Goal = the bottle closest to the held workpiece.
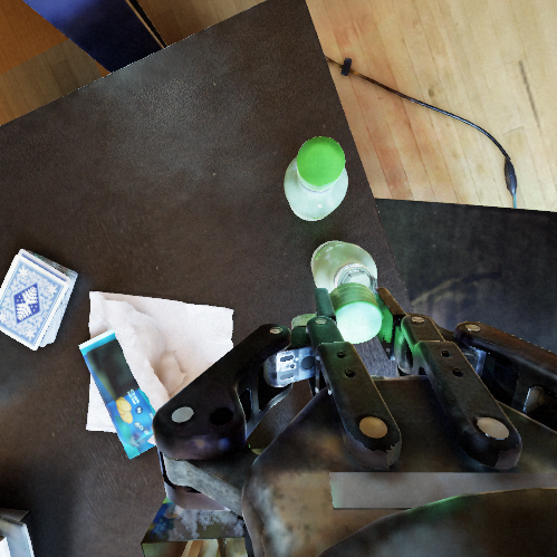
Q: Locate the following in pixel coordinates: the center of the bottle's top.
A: (361, 289)

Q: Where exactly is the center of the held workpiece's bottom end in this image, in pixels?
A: (350, 303)

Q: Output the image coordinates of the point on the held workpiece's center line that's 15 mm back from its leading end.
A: (355, 320)

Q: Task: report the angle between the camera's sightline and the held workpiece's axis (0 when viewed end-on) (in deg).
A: 35 deg

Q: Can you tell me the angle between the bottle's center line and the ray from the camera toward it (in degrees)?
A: 14 deg

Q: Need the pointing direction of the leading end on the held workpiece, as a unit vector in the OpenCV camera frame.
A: [0.00, -0.46, 0.89]

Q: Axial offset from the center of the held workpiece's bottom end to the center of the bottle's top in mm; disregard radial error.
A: Unclear from nearly end-on: probably 0 to 19 mm. A look from the side would help.

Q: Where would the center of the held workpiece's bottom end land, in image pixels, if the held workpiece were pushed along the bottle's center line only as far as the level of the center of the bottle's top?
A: (347, 299)

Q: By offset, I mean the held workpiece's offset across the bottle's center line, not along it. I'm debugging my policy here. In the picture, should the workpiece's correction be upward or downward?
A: Upward

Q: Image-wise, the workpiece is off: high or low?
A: Low

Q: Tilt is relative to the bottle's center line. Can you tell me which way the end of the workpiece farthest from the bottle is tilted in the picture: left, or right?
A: Right

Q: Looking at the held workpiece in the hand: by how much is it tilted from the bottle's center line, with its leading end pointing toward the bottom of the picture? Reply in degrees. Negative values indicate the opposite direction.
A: -20

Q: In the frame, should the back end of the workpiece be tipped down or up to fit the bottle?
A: up
